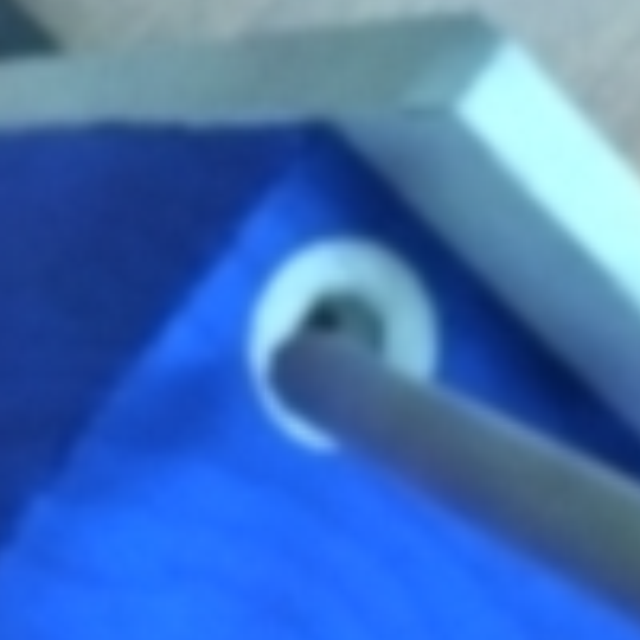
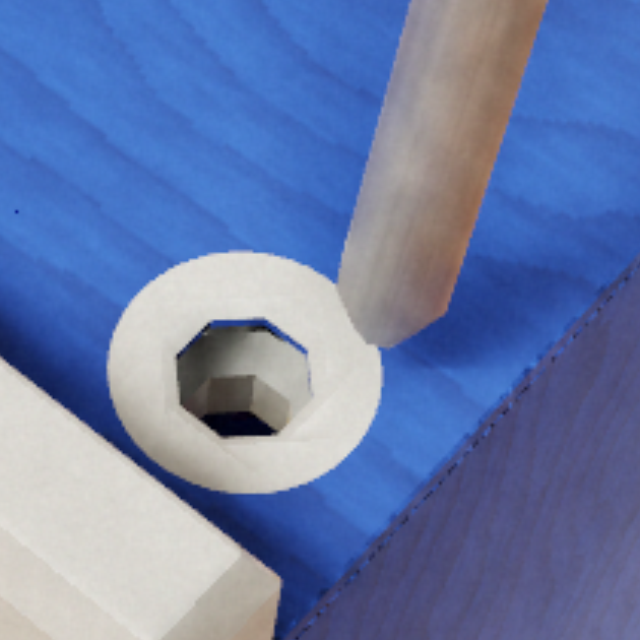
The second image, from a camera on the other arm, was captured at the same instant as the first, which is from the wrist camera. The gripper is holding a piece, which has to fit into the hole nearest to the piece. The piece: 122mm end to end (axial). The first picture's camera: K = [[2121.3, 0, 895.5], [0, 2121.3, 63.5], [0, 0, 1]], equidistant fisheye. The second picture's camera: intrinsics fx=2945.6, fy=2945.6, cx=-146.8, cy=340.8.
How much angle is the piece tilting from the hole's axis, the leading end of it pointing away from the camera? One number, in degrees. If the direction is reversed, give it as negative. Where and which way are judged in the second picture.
-8
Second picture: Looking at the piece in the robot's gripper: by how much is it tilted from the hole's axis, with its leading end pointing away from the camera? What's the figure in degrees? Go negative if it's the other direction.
-8
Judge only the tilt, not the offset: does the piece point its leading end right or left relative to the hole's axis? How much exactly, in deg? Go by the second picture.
left, 3°
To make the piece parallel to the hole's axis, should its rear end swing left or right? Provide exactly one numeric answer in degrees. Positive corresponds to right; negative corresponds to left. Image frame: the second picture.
-3
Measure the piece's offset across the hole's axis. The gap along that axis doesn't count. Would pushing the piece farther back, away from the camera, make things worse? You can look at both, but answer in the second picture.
Yes
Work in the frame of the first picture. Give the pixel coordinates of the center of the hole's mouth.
(345, 344)
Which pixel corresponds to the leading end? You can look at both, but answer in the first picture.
(283, 358)
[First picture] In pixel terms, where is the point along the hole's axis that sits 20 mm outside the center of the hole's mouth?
(466, 363)
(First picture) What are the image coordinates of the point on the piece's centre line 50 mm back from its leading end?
(585, 526)
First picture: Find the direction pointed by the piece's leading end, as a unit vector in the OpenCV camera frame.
[-0.62, -0.09, 0.78]
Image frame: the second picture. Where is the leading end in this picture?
(380, 329)
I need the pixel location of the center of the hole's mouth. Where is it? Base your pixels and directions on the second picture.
(244, 370)
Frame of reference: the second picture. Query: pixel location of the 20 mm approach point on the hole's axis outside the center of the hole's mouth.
(262, 218)
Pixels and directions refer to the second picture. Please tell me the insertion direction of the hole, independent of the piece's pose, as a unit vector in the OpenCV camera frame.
[0.06, 0.47, 0.88]
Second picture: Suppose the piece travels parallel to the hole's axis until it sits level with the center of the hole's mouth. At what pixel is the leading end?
(373, 364)
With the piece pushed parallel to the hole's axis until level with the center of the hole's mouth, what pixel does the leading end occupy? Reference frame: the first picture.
(257, 354)
